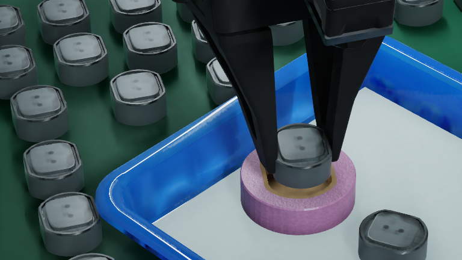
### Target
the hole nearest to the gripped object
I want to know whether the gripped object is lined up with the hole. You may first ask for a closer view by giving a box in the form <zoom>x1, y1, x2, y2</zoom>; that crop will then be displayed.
<zoom>230, 90, 370, 230</zoom>
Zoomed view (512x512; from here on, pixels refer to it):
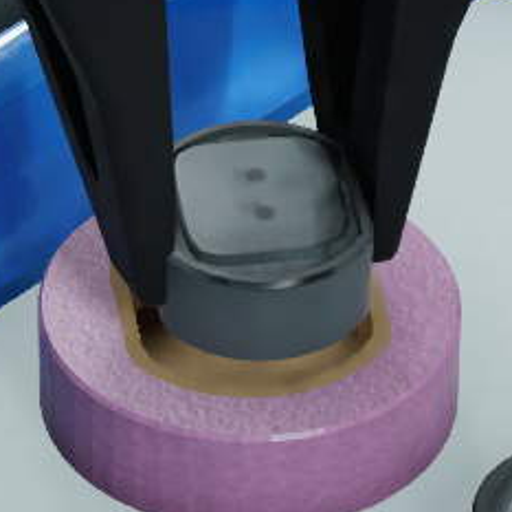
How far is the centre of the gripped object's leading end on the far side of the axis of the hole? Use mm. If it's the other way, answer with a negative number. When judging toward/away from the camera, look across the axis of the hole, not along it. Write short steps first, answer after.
Lower end at x=257, y=282, hole at x=249, y=300
Gap along the axis ≈ 4.7 mm
Pushed straight in, it lands at x=256, y=314
Its miss has a component of 14.2 px towards the camera
Scale that way ≈ 5.5 px/mm
Offset = 14.2 / 5.5 = 2.6 mm
So: -2.6
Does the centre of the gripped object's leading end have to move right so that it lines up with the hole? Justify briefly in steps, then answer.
Lower end at x=257, y=282, hole at x=249, y=300
Gap along the axis ≈ 4.7 mm
Pushed straight in, it lands at x=256, y=314
Its miss has a component of 7.8 px right
Scale that way ≈ 8.66 px/mm
Offset = 7.8 / 8.66 = 0.9 mm
So: no
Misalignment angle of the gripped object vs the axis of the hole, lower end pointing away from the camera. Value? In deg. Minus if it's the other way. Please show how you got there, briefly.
If it were straight, the gripped object would be seen about 51° from end-on
It's seen about 46° from end-on
Its top leans 51 - 46 = 5° towards the camera, so its lower end points away from the camera
So: 5
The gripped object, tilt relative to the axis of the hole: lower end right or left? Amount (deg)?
1° left
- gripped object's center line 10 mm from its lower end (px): x=259, y=218
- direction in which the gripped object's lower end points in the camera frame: [0.00, 0.74, 0.67]
